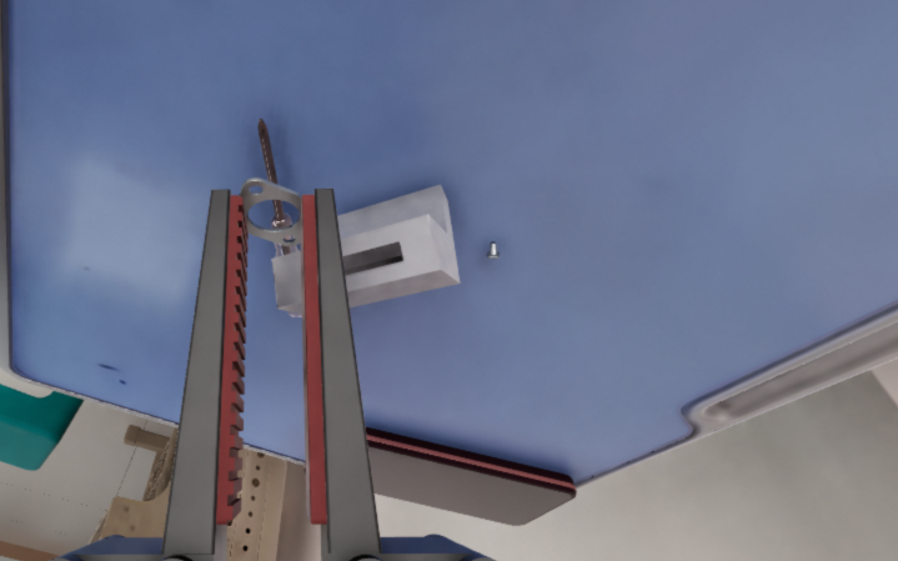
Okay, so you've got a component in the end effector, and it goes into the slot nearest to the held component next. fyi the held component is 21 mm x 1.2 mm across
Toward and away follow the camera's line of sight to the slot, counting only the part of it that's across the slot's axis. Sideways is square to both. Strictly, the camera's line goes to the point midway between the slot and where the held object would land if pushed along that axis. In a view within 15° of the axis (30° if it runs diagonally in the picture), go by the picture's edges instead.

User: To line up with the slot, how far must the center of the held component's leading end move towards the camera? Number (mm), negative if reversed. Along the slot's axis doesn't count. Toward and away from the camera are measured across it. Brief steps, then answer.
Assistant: Leading end at [294, 244], slot at [360, 261]
Gap along the axis ≈ 19.0 mm
Pushed straight in, it lands at [322, 257]
Its miss has a component of 37.0 px further from the camera
Scale that way ≈ 2.92 px/mm
Offset = 37.0 / 2.92 = 12.7 mm
=> 12.7
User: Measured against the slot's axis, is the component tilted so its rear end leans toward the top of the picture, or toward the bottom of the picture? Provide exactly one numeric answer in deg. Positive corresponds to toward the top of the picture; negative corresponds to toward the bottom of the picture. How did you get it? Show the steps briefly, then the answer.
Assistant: Leading end at [294, 244]
30 mm back along its center line: [250, 180]
If it were straight, that would be at [235, 218]
The difference has a component of 40.9 px toward the top of the picture
At about 4.12 px/mm, that's 40.9 / 4.12 = 9.9 mm
Its rear end leans asin(9.9 / 30) = 19° that way, so its leading end points toward the bottom of the picture
=> 19
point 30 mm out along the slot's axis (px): [318, 240]
